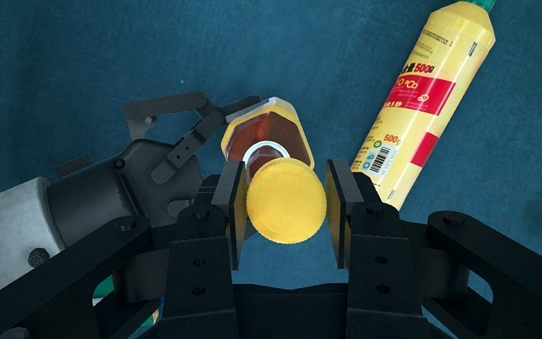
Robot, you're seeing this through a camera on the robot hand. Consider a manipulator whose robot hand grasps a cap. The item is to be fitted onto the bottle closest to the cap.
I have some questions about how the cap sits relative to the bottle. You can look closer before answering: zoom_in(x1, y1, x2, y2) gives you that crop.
zoom_in(190, 90, 370, 270)
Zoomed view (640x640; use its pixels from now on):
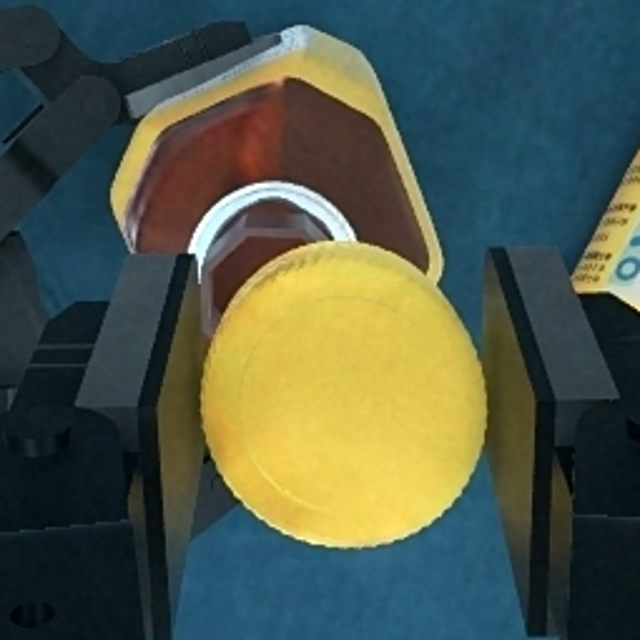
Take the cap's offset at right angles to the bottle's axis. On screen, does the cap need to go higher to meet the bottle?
No
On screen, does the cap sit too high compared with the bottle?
Yes
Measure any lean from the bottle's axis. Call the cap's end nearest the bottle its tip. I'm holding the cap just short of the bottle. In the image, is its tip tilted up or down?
Down
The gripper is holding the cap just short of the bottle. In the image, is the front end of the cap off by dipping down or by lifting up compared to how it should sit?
down
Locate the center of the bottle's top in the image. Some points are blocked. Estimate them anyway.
(272, 301)
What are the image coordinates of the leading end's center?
(345, 374)
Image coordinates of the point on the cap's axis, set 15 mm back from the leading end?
(348, 397)
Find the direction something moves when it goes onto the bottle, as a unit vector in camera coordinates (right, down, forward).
[0.02, -0.21, 0.98]
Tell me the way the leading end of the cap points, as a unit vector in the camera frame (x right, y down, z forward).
[0.02, -0.09, 1.00]
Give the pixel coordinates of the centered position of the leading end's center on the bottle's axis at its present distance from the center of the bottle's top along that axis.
(255, 443)
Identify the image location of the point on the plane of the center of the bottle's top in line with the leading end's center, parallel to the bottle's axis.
(336, 251)
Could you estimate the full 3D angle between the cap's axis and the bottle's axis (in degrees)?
7 degrees
